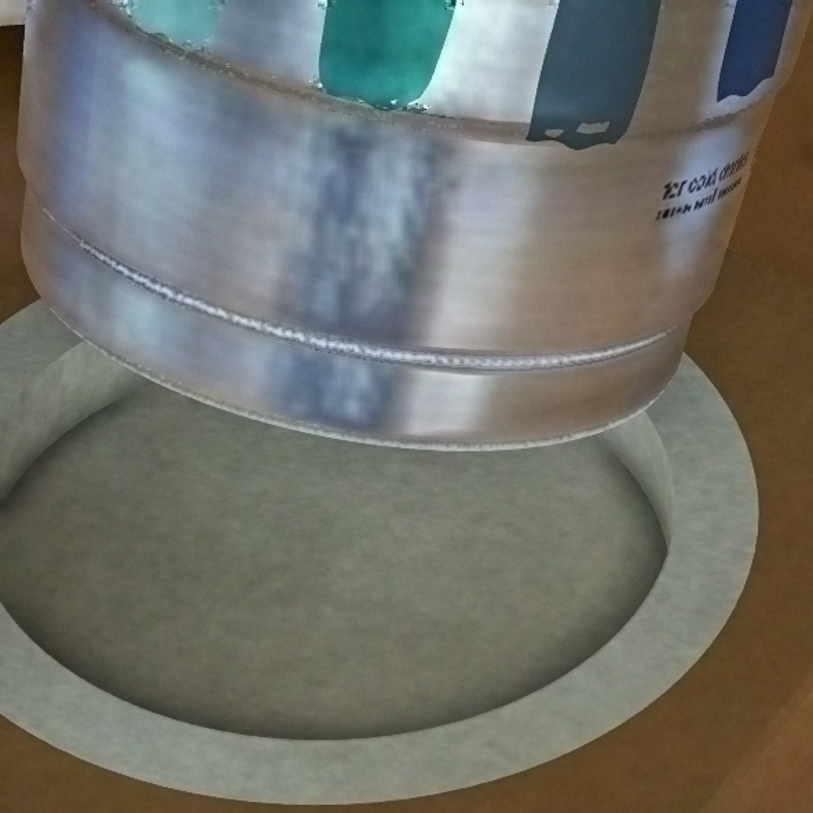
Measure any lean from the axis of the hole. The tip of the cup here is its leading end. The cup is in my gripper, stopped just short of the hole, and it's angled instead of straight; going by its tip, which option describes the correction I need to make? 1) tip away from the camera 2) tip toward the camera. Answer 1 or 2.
1
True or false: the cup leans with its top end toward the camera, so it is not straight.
False
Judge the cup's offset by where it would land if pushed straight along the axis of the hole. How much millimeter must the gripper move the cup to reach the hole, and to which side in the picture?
2.8 mm to the left
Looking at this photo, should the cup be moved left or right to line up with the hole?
It should be moved left.
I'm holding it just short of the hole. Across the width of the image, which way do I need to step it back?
To the left.
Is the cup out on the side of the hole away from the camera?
Yes
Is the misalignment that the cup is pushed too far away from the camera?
Yes
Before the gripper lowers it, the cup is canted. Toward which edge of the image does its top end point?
Right
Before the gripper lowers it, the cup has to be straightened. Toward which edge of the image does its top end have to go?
Left
